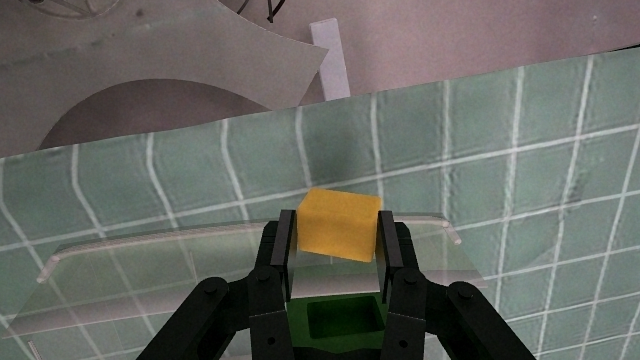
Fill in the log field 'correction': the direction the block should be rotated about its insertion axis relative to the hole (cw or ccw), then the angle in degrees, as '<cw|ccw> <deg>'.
ccw 24
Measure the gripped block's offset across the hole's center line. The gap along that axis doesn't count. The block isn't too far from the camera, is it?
Yes, it is.
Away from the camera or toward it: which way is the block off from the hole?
away
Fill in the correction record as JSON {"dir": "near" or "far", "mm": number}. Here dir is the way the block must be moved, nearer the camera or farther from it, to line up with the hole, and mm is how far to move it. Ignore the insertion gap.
{"dir": "near", "mm": 13.0}
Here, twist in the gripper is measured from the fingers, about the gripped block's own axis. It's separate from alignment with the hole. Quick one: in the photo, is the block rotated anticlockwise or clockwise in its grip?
It's rotated clockwise in its grip.
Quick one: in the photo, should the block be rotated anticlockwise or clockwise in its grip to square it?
It should be rotated anticlockwise in its grip.
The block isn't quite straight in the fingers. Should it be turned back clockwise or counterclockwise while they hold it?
It should be turned back counterclockwise, 15 degrees.
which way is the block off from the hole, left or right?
left
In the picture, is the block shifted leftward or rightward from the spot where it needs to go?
It's shifted leftward.
